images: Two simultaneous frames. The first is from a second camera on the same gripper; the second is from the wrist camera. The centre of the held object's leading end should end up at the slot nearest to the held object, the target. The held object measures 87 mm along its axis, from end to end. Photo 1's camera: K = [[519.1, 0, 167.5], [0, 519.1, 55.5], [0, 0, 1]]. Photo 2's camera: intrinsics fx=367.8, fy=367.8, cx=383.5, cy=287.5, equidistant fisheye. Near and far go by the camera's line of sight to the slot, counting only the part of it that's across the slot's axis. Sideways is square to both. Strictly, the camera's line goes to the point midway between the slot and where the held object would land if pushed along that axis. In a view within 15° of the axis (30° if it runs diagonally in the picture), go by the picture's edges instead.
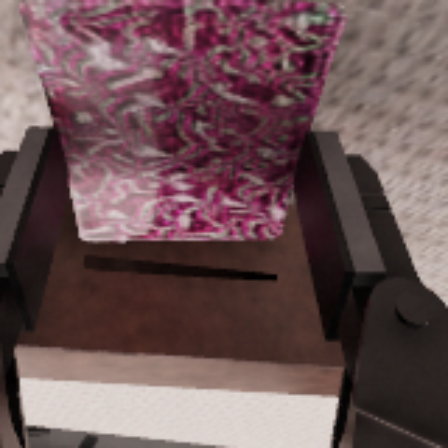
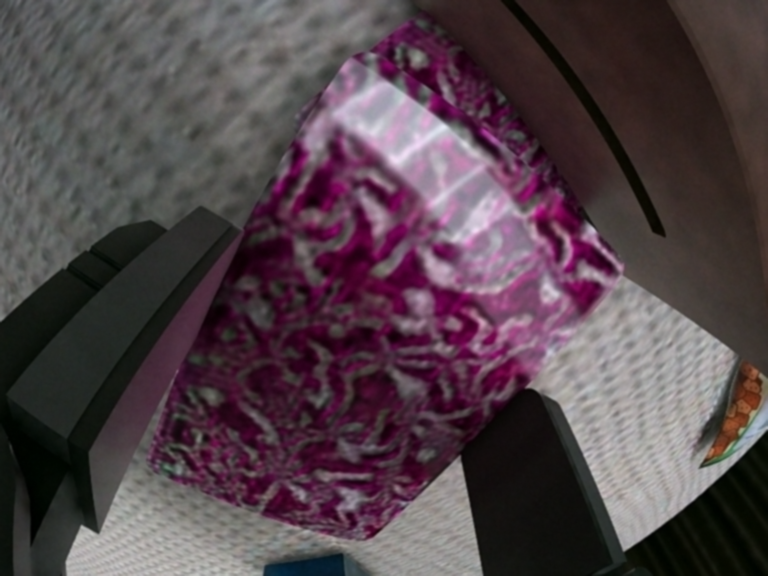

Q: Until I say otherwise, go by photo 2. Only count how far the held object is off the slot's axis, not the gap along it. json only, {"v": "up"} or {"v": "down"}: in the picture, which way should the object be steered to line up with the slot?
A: {"v": "up"}
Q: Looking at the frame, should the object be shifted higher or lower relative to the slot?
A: Higher
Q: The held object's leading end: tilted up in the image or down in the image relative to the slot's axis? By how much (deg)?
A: up, 12°
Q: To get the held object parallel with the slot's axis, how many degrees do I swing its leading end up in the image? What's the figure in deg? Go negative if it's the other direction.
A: -12
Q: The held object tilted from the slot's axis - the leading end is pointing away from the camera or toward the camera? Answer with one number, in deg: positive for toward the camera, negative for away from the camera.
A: +2
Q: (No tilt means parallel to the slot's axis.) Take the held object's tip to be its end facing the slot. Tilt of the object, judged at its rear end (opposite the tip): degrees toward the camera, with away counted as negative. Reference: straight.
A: -2°
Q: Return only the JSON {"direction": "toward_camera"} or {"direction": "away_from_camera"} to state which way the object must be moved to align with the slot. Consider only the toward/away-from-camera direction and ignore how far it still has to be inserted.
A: {"direction": "toward_camera"}
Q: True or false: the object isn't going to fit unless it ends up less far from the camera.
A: True
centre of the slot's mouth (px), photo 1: (182,271)
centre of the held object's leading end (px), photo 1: (180,239)
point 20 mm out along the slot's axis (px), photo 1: (197,238)
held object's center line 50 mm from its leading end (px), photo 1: (180,133)
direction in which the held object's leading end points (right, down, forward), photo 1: [0.02, 0.72, 0.70]
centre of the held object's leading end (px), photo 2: (525,163)
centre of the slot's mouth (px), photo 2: (580,89)
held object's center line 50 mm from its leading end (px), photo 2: (342,415)
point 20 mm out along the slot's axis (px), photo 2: (486,175)
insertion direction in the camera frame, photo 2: [0.71, -0.67, -0.22]
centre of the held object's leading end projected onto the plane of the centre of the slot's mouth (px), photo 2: (584,109)
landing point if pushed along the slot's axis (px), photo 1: (171,262)
